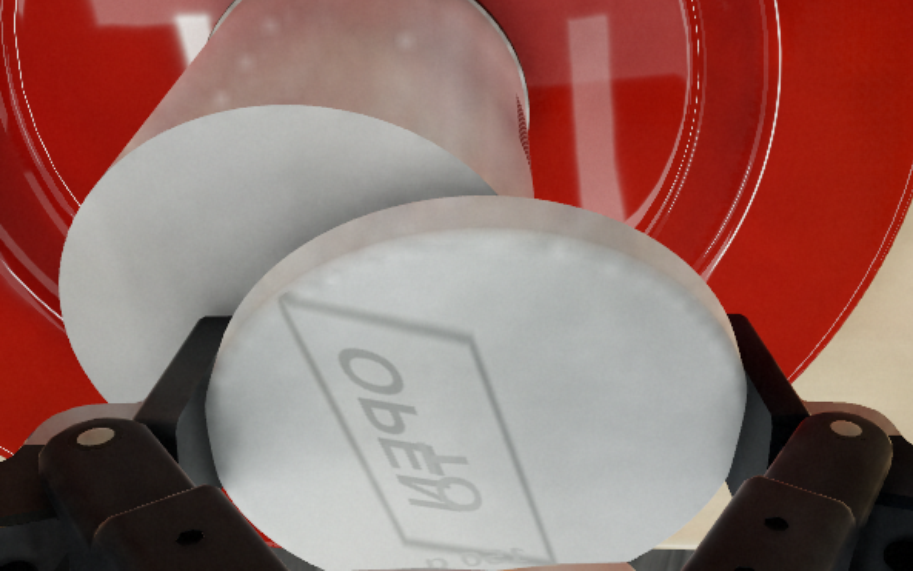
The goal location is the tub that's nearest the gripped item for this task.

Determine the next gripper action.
Tilt the gripped item's back end 7.0 degrees closer to the camera, pivoting on its leading end. Move the gripped item 28 mm left and 5 mm closer to the camera. Then push it straight on.
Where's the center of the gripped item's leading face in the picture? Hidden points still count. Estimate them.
(485, 402)
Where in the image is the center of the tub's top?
(311, 319)
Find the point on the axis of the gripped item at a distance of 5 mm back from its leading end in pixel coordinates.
(485, 427)
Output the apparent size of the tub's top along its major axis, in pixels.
489 px
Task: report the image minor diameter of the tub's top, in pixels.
383 px
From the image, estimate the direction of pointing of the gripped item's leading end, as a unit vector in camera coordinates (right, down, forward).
[-0.10, -0.58, 0.81]
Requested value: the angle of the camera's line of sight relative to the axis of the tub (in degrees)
36.5 degrees
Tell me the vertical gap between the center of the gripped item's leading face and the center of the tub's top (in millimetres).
11 mm
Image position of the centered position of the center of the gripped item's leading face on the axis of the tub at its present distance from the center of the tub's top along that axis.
(299, 364)
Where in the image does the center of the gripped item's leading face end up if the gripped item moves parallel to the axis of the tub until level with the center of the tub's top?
(484, 357)
